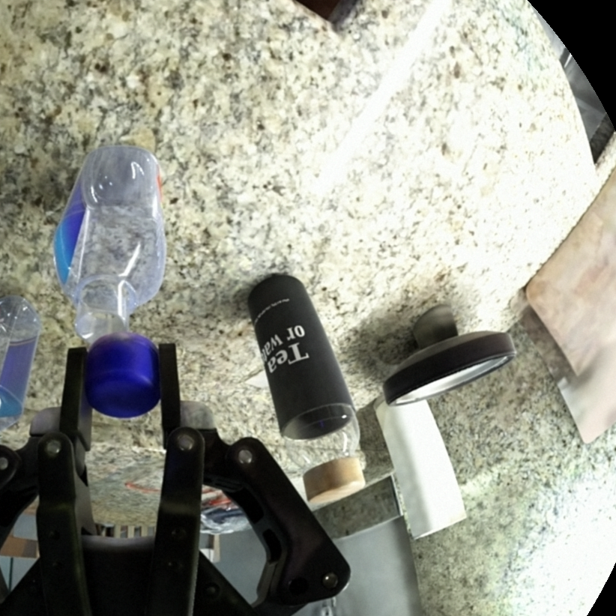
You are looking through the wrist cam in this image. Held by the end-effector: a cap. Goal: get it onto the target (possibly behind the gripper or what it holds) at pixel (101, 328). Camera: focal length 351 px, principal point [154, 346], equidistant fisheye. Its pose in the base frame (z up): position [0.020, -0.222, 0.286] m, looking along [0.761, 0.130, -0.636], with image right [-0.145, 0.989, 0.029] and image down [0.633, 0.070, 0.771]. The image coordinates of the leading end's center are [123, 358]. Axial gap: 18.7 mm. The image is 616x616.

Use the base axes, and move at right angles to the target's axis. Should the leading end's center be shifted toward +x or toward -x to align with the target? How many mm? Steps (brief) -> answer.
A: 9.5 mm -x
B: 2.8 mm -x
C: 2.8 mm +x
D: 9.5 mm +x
Move to the right ≈ -10.6 mm, along [-0.01, 1.00, 0.00]
Move away from the viewer ≈ 2.7 mm, along [1.00, 0.01, 0.00]
x: -10.6 × -0.01 + 2.7 × 1.0 = 2.8 mm
=> C
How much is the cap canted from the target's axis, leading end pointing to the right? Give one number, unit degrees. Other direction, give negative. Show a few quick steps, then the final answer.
Leading end at [123, 358]
20 mm back along its center line: [122, 396]
If it were straight, that would be at [122, 399]
The difference has a component of 0.7 px to the left
At about 2.59 px/mm, that's 0.7 / 2.59 = 0.3 mm
Its back end leans asin(0.3 / 20) = 1° that way, so its leading end points to the right
=> 1
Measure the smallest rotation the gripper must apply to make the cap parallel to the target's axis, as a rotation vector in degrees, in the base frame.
[-1, 6, 0]
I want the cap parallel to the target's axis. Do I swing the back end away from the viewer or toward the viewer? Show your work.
If it were straight, the cap would be seen about 52° from end-on
It's seen about 47° from end-on
Its back end leans 52 - 47 = 5° toward the viewer, so its leading end points away from the viewer
=> away
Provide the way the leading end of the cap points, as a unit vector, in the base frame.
[0.10, 0.02, -1.00]
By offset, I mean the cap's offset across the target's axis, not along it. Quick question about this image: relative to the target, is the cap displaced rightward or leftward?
It's displaced rightward.
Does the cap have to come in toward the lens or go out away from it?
out
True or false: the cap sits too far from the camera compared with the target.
False
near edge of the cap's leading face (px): [126, 331]
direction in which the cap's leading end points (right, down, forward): [-0.03, -0.70, 0.71]
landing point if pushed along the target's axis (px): [124, 326]
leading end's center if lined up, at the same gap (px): [98, 361]
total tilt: 6°
